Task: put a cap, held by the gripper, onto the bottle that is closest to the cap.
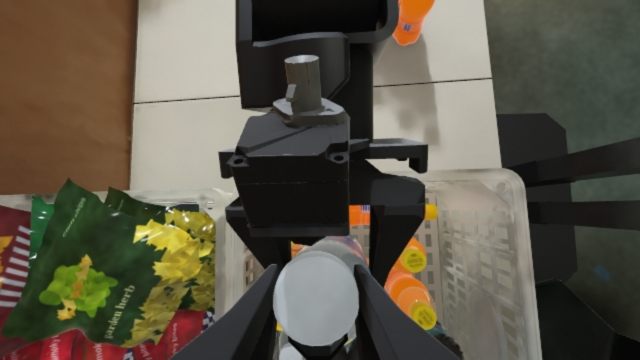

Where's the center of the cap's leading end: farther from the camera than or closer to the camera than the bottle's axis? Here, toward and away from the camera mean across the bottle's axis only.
closer
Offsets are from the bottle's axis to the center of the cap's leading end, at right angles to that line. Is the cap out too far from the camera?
No
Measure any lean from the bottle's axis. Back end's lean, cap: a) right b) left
a
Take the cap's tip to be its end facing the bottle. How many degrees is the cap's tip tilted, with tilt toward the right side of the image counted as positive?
-5°
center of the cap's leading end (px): (316, 290)
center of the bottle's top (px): (316, 328)
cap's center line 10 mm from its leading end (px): (316, 299)
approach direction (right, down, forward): [0.09, 0.10, 0.99]
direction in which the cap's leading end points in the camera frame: [-0.01, 0.09, 1.00]
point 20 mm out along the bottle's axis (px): (310, 355)
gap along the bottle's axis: 3.9 mm
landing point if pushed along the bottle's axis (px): (317, 287)
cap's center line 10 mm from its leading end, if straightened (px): (313, 299)
